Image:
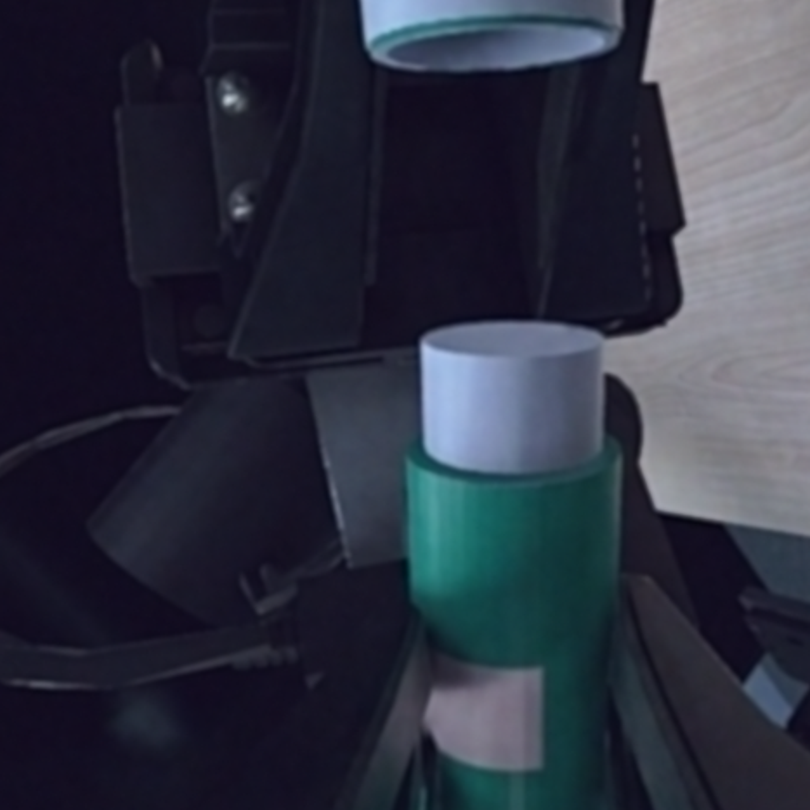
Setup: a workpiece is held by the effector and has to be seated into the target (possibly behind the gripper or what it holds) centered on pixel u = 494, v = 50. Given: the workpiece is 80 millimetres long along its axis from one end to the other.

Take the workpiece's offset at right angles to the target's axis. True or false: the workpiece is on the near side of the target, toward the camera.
False
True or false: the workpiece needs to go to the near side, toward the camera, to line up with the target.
True
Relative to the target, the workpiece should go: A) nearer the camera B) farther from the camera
A
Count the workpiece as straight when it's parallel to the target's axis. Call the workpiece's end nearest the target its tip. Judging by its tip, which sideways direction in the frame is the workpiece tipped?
Right
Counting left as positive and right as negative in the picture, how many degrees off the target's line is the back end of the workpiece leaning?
3.1°
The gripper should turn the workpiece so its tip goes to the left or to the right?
So the tip goes to the left.
